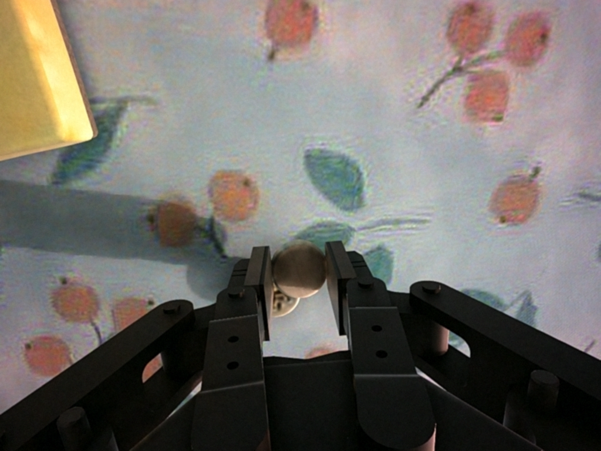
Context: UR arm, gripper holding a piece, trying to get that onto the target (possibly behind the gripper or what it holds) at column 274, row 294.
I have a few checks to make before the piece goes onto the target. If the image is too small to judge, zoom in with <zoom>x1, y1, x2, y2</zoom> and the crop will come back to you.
<zoom>200, 160, 410, 370</zoom>
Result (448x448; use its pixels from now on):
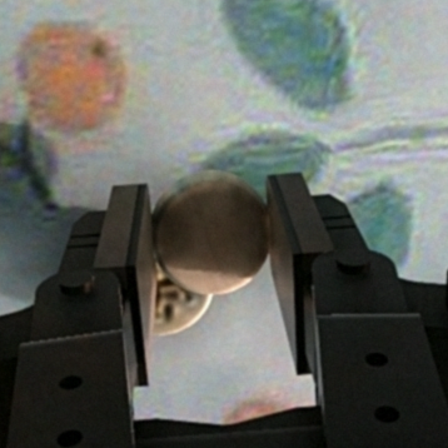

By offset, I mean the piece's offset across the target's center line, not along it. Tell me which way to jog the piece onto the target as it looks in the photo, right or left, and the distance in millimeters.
Left, 12.7 millimeters

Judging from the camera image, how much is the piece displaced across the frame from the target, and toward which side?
12.7 mm toward the right

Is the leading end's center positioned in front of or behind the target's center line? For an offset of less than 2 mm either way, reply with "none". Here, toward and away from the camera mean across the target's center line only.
In front

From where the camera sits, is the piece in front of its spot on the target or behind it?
in front

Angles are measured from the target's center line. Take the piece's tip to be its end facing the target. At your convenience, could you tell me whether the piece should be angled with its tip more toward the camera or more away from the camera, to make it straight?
Toward

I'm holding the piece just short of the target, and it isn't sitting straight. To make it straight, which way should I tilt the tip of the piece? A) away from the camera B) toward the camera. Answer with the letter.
B
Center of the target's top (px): (159, 287)
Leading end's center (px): (210, 224)
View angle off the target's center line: 25 degrees
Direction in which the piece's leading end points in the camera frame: [-0.02, -0.17, 0.98]
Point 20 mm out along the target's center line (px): (161, 332)
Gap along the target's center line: 2.7 mm
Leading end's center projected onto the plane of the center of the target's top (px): (209, 220)
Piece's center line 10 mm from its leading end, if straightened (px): (214, 242)
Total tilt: 6 degrees
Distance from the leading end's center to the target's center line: 18.6 mm
